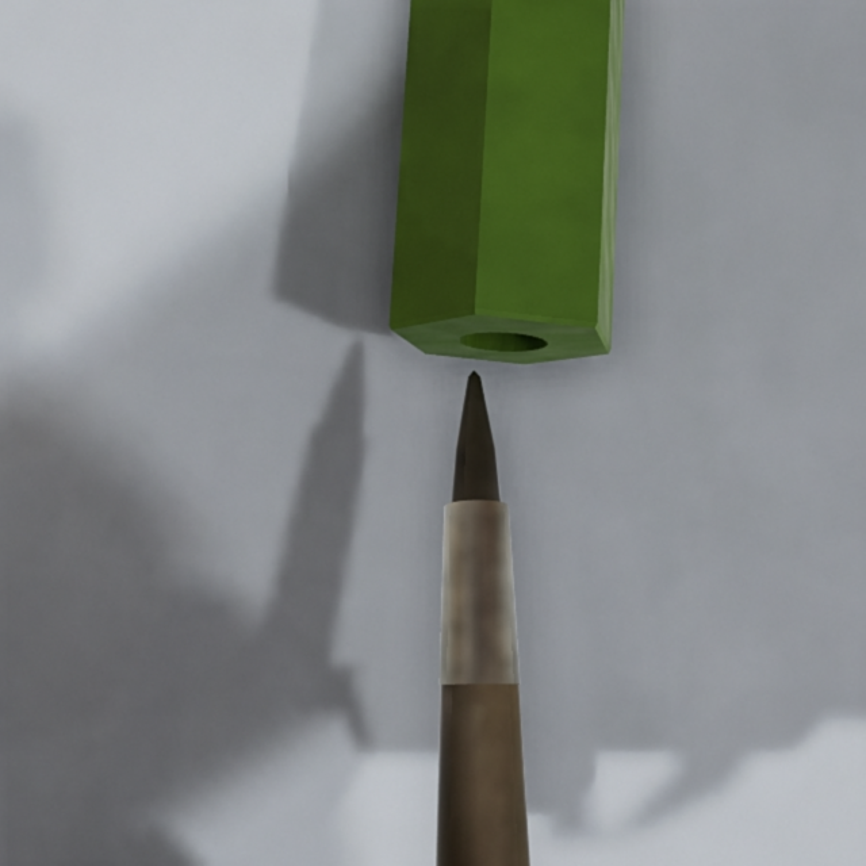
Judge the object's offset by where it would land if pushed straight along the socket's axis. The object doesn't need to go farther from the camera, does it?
No, it doesn't.
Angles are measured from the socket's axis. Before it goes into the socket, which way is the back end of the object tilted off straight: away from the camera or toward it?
The back end is tilted 9° toward the camera.
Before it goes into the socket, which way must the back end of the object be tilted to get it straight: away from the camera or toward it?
The back end must be tilted 9° away from the camera.
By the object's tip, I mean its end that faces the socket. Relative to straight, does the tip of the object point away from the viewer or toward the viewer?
away
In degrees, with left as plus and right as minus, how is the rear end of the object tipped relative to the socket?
-4°
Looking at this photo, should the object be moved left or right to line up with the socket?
It should be moved right.
